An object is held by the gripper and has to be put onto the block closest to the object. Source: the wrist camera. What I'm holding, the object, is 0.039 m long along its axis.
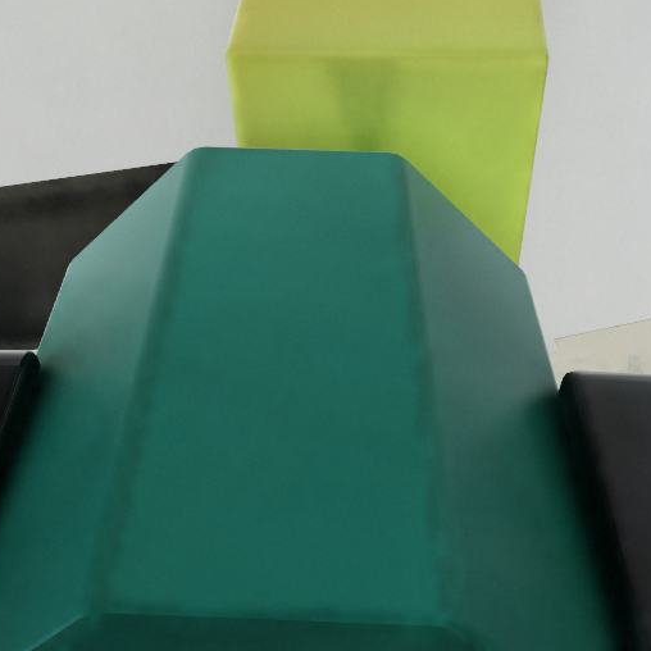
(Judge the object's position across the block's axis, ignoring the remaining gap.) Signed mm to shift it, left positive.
-6.3 mm

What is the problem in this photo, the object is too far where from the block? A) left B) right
A

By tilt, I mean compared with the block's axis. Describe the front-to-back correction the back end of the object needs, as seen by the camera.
Leaning away from the camera

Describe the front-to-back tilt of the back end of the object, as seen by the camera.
Leaning toward the camera

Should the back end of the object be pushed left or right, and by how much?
Left, 4°

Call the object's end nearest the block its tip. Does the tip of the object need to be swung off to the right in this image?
Yes.
